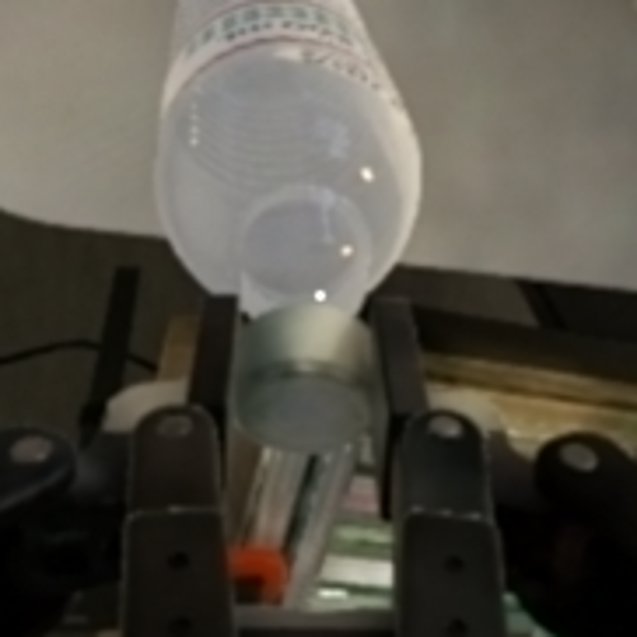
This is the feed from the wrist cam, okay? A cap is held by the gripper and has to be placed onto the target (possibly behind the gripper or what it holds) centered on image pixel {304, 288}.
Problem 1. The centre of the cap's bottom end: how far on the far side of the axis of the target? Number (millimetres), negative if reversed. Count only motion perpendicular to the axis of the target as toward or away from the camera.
10

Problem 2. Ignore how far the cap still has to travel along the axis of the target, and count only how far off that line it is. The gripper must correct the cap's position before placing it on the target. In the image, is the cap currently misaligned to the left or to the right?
To the left

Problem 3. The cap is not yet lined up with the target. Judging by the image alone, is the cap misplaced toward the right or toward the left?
Toward the left

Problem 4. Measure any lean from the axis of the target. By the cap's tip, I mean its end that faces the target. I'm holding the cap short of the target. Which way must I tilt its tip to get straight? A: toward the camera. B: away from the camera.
B

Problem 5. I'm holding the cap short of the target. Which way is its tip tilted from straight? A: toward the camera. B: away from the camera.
A

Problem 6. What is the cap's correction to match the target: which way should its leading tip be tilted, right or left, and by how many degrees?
Left, 8 degrees

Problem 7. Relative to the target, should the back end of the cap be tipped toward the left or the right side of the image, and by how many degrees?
Toward the right side, 8 degrees
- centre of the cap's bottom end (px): (306, 352)
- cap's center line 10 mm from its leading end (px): (304, 396)
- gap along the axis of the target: 7 mm
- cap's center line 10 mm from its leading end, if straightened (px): (311, 385)
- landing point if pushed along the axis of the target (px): (303, 332)
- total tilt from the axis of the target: 16 degrees
